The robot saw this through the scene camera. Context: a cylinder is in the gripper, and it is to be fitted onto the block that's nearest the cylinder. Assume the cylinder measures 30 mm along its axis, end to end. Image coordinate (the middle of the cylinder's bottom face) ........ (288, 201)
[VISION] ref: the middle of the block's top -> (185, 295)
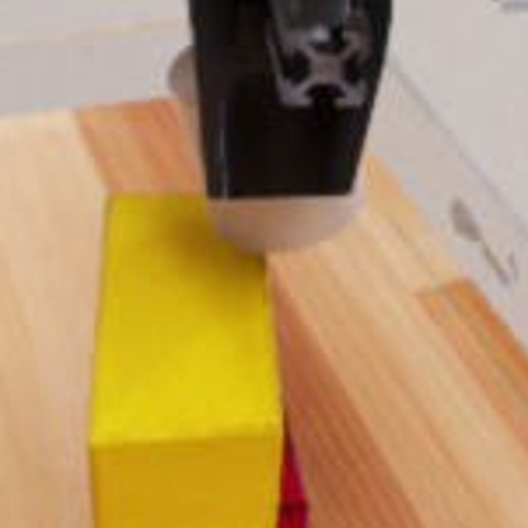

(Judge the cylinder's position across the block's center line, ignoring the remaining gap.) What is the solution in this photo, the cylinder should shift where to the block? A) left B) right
A
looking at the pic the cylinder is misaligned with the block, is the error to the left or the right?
to the right
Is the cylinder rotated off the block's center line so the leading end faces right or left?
right
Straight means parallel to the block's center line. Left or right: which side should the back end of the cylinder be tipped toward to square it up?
Right
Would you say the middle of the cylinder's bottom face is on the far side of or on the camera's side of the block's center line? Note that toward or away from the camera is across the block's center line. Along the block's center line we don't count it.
far side
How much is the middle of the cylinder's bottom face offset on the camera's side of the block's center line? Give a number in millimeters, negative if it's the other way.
-21.3
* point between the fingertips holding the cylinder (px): (264, 139)
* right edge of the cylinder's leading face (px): (365, 189)
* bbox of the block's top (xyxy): [84, 188, 285, 439]
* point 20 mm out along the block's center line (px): (184, 199)
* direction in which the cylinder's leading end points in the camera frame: [0.07, 0.77, 0.64]
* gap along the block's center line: 4.3 mm
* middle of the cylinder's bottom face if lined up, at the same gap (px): (185, 275)
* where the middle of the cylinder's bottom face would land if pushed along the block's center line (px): (286, 220)
